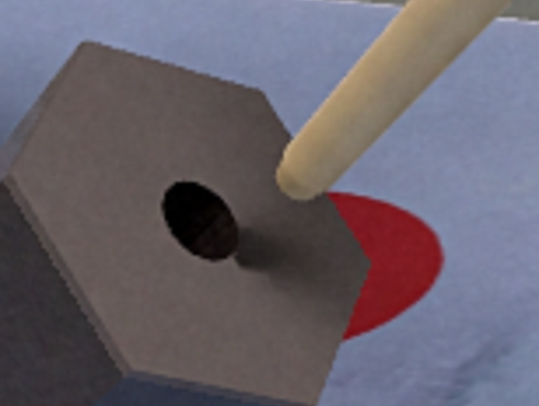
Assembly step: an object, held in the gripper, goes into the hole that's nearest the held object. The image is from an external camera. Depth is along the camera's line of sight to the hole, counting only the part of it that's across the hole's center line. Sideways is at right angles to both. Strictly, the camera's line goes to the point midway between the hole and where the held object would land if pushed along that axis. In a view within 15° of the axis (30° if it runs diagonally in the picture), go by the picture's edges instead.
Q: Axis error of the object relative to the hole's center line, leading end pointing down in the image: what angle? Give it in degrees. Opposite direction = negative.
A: 5

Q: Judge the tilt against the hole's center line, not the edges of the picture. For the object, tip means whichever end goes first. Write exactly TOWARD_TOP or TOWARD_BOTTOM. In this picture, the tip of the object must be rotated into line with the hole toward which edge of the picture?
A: TOWARD_TOP

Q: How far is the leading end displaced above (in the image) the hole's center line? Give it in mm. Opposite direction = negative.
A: -2.6

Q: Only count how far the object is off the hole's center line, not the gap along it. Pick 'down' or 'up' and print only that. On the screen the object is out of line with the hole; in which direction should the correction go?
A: up

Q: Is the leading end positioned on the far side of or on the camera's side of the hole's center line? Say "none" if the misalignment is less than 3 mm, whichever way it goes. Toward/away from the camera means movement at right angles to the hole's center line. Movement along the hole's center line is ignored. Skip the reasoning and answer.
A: none

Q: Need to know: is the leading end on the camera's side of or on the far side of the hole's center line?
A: Far side
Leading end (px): [294, 183]
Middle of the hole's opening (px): [200, 220]
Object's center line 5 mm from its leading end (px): [349, 122]
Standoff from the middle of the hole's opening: 5.6 mm
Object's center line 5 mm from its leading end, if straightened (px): [353, 128]
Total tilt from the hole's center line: 6°
